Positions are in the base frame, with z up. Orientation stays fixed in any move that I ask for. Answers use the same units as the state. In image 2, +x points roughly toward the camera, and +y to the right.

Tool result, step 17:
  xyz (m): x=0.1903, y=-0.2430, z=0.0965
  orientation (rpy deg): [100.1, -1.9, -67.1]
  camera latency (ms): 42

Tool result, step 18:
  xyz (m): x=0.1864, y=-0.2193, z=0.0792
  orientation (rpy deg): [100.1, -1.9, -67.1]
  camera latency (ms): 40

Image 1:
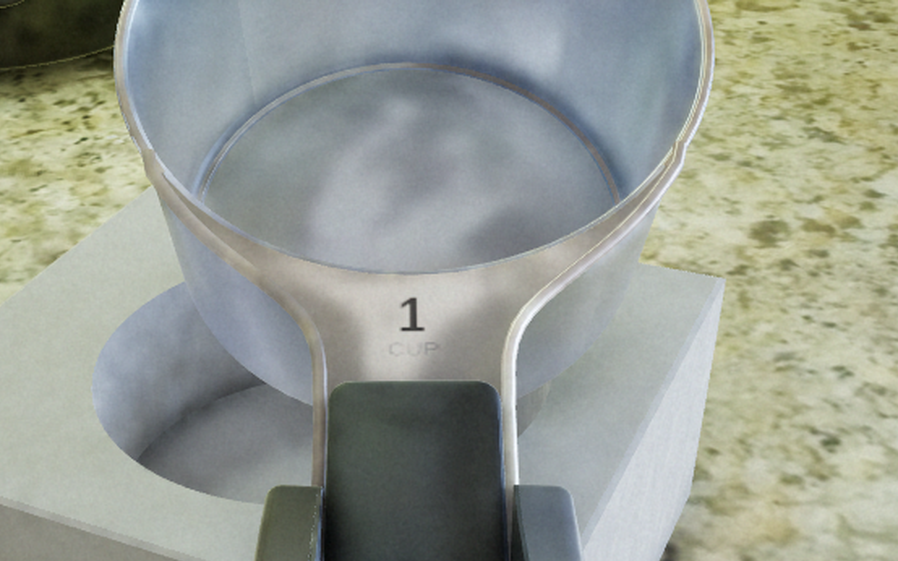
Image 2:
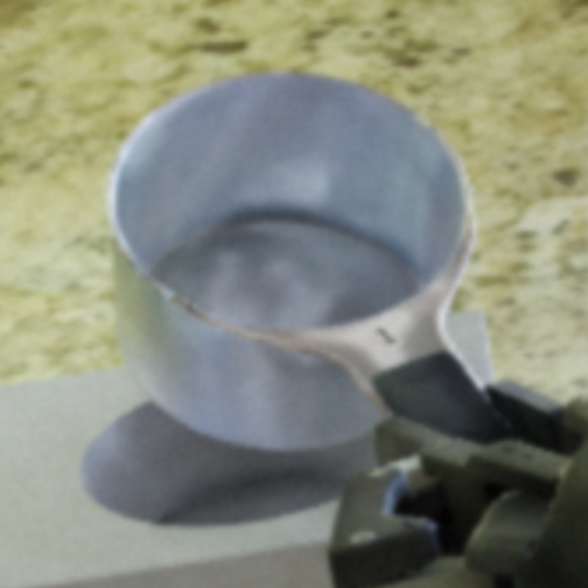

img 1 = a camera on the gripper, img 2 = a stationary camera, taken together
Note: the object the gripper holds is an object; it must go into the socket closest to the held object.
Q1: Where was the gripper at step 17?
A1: x=0.1903, y=-0.2430, z=0.0965
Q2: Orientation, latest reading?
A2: [100.1, -1.9, -67.1]
